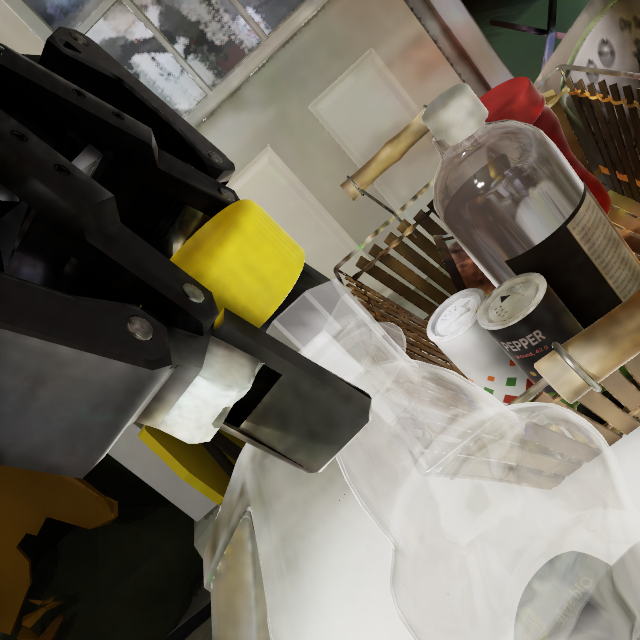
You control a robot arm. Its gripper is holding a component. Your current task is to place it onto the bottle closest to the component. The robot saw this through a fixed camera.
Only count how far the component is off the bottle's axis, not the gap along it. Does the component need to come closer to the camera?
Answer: Yes.

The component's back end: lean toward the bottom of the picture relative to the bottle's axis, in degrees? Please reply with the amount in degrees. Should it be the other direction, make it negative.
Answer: +1
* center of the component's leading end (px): (247, 304)
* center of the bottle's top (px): (296, 325)
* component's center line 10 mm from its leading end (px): (215, 274)
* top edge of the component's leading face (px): (301, 248)
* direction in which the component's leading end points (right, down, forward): [0.66, 0.65, 0.37]
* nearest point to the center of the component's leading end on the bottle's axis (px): (262, 292)
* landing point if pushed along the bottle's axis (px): (281, 337)
